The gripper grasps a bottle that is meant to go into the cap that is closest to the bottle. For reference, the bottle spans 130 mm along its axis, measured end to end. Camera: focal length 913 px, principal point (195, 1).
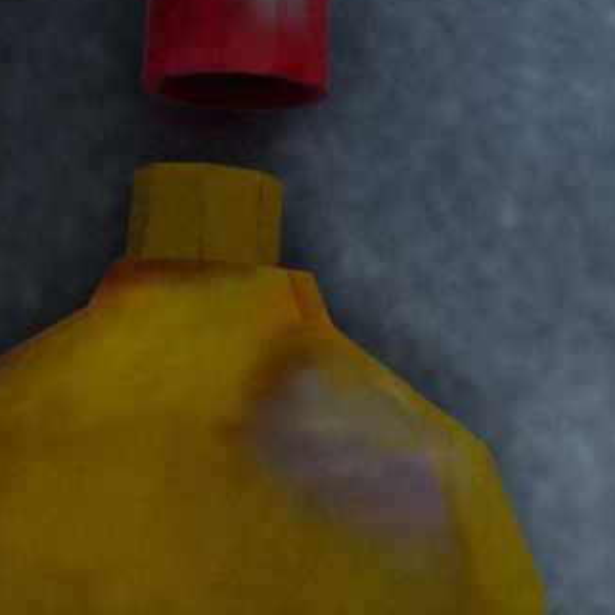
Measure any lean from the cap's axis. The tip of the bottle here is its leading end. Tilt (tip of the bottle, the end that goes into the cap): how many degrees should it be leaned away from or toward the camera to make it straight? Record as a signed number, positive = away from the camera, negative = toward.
-3°

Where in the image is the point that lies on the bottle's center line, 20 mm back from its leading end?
(192, 385)

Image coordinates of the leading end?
(208, 176)

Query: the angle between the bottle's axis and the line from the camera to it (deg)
80

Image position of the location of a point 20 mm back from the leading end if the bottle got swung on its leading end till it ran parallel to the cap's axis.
(194, 384)

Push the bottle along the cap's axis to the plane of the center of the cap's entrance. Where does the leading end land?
(213, 89)

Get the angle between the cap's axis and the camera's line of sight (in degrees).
78

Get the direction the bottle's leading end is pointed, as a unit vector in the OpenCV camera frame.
[0.08, -0.93, 0.35]

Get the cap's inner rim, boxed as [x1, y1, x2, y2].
[156, 71, 312, 107]

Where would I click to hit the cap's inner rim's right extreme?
(314, 95)
